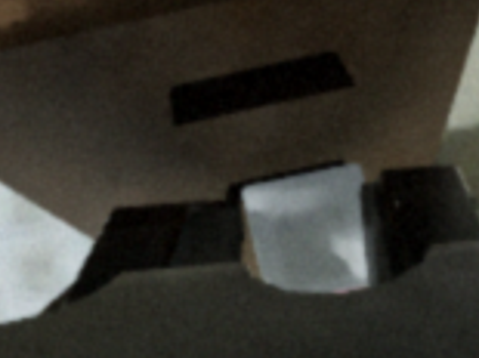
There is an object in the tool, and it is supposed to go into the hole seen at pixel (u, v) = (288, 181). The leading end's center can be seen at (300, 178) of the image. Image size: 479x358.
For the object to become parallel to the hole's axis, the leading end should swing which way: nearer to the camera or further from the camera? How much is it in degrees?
further, 26°

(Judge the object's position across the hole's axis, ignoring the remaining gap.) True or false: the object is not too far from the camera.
True

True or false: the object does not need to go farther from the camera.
False

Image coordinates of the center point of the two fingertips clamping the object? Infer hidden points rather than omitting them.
(309, 209)

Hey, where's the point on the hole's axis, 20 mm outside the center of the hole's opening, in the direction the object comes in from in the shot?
(317, 316)

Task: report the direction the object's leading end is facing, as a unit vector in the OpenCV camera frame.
[-0.21, -0.95, -0.21]

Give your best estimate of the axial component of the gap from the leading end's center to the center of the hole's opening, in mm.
4 mm

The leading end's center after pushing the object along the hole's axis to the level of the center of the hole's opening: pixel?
(294, 150)

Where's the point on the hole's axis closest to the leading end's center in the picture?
(293, 206)
